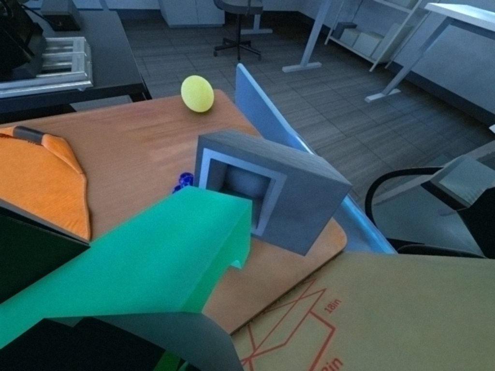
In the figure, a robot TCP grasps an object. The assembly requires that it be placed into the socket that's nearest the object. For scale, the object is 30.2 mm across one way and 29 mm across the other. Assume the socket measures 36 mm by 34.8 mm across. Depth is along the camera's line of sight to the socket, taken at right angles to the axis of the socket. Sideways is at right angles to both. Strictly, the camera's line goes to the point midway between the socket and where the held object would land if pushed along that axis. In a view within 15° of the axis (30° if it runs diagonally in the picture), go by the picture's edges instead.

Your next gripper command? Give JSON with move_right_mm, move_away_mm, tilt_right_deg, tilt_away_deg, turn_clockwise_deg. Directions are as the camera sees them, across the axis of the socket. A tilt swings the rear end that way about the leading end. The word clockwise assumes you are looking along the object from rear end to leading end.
{"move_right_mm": 0.9, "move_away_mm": -2.2, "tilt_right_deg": 7, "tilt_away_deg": -6, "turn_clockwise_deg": 13}
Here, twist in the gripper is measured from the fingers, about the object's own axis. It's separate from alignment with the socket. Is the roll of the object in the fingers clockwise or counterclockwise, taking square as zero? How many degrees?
8° counterclockwise
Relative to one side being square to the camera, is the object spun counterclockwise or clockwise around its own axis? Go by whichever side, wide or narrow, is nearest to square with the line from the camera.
counterclockwise
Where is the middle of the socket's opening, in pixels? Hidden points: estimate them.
(235, 196)
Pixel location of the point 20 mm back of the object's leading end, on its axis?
(189, 254)
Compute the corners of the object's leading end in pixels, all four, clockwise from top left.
(188, 184), (252, 199), (249, 251), (196, 232)
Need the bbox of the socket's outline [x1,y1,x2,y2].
[202, 157, 276, 229]
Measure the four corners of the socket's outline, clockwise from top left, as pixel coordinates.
(210, 157), (276, 179), (256, 229), (202, 209)
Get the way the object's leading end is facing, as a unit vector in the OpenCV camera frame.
[0.36, -0.42, 0.83]
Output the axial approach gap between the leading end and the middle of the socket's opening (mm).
19
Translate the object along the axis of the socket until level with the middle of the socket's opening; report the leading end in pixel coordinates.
(232, 198)
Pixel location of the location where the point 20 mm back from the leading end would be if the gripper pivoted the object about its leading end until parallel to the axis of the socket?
(197, 255)
